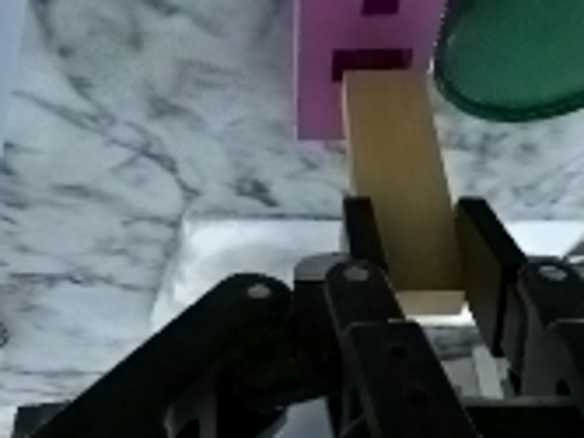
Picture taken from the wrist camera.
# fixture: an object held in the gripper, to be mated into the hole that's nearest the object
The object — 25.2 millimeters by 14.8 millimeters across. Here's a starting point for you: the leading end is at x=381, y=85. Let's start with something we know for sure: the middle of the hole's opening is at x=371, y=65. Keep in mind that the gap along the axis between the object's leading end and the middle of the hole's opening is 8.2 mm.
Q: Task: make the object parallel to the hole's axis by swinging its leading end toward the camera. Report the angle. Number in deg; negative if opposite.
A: 3
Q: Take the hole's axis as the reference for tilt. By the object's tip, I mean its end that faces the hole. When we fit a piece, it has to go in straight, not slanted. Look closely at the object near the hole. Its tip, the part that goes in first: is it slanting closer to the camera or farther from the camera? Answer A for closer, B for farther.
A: B
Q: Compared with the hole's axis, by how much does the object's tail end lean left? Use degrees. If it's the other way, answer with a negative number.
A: 1
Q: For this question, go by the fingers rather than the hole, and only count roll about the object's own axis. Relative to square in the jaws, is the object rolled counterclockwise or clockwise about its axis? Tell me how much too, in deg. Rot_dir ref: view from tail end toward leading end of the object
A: 1° counterclockwise
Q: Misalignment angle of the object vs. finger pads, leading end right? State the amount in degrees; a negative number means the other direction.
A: -2
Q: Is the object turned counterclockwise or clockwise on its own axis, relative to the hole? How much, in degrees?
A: 1° counterclockwise
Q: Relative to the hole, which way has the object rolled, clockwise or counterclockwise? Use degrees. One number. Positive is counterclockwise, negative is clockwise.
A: 1
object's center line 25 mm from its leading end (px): x=390, y=146
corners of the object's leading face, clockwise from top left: x=343, y=69, x=423, y=67, x=417, y=99, x=341, y=101
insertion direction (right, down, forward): [-0.07, -0.78, 0.62]
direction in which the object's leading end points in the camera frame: [-0.04, -0.75, 0.66]
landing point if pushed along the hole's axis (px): x=377, y=66
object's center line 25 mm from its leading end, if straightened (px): x=392, y=149
